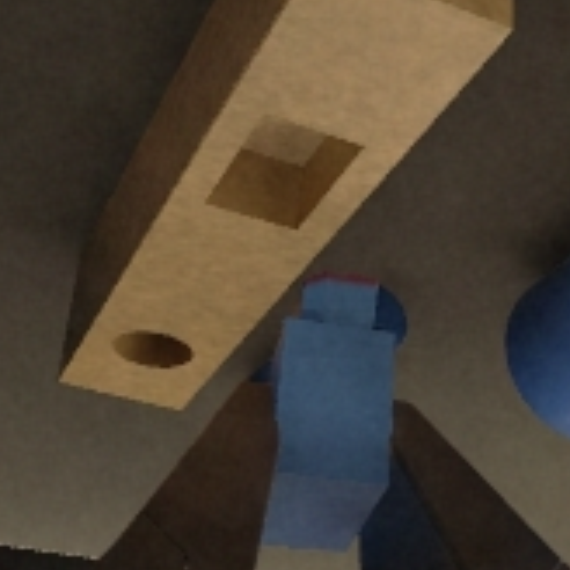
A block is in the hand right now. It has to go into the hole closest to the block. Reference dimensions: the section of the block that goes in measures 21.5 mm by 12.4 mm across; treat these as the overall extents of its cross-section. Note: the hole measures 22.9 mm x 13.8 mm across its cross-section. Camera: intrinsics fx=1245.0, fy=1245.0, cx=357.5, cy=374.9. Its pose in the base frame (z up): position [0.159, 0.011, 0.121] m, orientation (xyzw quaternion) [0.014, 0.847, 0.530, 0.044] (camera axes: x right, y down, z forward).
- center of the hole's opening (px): (281, 175)
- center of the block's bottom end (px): (328, 310)
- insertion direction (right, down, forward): [0.06, -0.90, 0.43]
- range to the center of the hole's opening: 16.6 cm
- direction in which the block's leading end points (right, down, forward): [0.05, -0.87, 0.48]
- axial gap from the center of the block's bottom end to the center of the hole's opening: 22.0 mm
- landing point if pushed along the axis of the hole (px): (340, 160)
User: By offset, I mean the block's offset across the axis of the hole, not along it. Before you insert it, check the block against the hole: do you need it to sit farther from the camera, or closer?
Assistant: Farther
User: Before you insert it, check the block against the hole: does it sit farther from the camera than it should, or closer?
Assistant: Closer
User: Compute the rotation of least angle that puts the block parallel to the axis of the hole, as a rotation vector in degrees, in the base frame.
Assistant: [-3, 1, 0]
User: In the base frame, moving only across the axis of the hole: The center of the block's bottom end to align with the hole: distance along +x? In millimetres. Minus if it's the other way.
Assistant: 8.2
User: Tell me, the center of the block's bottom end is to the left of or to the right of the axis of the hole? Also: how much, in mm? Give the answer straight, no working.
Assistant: 7.5 mm right
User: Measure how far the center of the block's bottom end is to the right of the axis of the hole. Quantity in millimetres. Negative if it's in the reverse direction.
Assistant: 7.5
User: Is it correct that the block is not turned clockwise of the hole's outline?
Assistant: Yes
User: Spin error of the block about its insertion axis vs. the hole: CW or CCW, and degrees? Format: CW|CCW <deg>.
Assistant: CCW 13.2
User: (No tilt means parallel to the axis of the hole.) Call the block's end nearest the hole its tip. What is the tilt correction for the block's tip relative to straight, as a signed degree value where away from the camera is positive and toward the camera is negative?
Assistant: -3.2°
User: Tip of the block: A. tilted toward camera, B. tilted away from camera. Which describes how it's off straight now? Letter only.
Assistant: B
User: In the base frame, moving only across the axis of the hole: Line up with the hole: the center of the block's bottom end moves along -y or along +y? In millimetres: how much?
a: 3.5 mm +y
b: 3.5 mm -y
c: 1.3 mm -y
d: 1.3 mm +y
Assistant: a
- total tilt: 3.2°
